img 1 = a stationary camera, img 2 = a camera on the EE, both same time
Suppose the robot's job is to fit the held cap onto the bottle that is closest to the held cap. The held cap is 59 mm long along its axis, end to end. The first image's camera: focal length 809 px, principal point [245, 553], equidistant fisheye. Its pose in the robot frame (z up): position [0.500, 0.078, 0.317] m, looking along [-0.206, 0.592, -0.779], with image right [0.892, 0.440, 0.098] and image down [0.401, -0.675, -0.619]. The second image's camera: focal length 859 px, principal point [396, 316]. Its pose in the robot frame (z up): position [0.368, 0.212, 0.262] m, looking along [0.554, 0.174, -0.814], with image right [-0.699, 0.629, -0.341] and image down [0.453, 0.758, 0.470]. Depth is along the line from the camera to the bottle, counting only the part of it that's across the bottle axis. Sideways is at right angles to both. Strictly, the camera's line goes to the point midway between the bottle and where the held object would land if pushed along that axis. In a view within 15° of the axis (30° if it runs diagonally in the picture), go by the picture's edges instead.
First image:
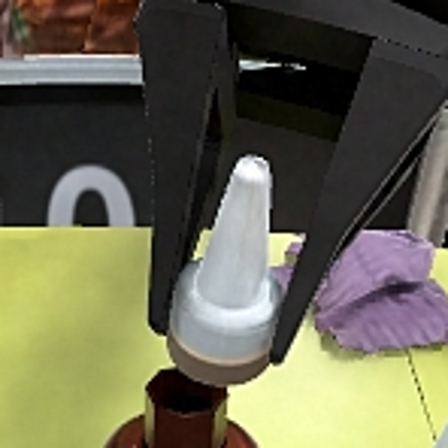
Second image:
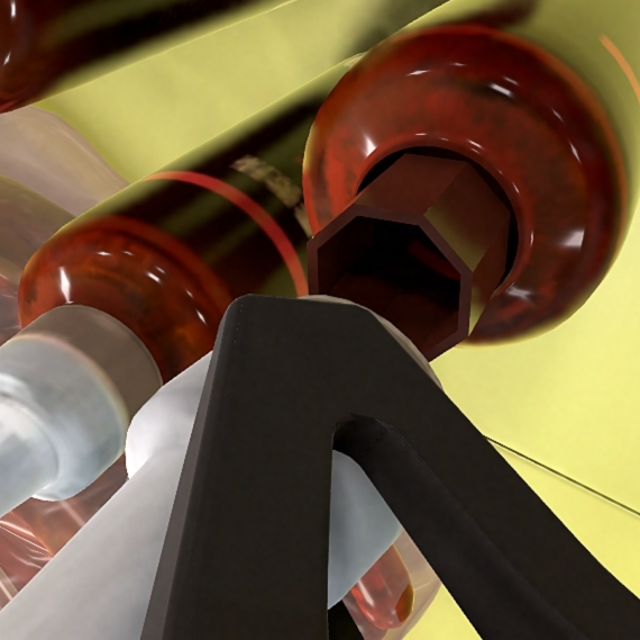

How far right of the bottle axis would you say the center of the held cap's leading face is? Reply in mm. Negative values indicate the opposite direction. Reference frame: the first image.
8
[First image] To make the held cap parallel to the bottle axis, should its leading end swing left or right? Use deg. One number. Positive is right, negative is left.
3
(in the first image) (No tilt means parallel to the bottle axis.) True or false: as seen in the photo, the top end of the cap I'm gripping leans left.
False
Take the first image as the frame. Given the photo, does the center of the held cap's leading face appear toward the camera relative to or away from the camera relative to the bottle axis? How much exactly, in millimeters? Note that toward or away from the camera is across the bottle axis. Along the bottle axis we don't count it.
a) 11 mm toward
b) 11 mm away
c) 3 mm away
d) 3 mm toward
c
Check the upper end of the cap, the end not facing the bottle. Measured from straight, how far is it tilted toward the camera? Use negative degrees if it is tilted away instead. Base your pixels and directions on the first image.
10°
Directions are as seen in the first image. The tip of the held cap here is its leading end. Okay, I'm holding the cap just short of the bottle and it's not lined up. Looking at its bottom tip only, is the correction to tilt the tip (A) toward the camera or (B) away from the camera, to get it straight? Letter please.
A
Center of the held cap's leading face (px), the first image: [219, 346]
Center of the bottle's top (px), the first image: [186, 390]
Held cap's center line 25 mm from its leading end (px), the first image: [232, 276]
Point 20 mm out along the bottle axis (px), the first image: [190, 330]
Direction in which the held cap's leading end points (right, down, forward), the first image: [-0.14, 0.47, 0.87]
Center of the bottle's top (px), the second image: [386, 289]
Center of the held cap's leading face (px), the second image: [348, 406]
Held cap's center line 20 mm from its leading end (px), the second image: [233, 508]
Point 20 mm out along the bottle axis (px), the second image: [317, 376]
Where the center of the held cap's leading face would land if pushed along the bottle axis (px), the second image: [388, 349]
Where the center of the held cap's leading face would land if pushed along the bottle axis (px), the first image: [216, 384]
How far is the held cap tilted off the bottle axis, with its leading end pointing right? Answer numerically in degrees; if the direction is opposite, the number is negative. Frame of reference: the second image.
10
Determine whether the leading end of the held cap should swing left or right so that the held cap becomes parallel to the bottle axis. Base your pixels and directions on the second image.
Left
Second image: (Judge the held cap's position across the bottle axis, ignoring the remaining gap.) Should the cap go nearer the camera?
Yes
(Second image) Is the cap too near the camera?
No
